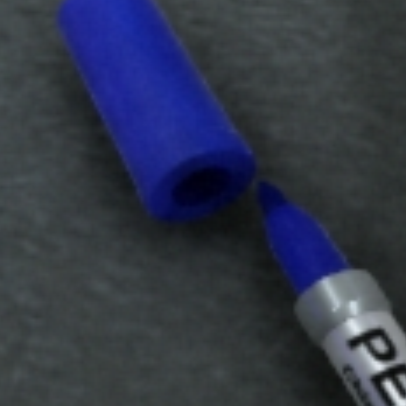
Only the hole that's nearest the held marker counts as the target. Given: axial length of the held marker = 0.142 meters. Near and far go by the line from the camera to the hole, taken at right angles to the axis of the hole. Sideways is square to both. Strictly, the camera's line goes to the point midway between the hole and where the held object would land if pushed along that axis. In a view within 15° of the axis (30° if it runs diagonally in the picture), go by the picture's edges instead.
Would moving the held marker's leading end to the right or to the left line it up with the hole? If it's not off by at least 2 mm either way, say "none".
left
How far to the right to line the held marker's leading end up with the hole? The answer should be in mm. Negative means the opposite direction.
-8
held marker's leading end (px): (260, 183)
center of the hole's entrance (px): (201, 187)
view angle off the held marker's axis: 58.4°
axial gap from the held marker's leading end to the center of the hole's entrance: 3 mm
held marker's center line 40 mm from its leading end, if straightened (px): (387, 396)
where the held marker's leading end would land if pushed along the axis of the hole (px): (253, 171)
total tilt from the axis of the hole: 1.8°
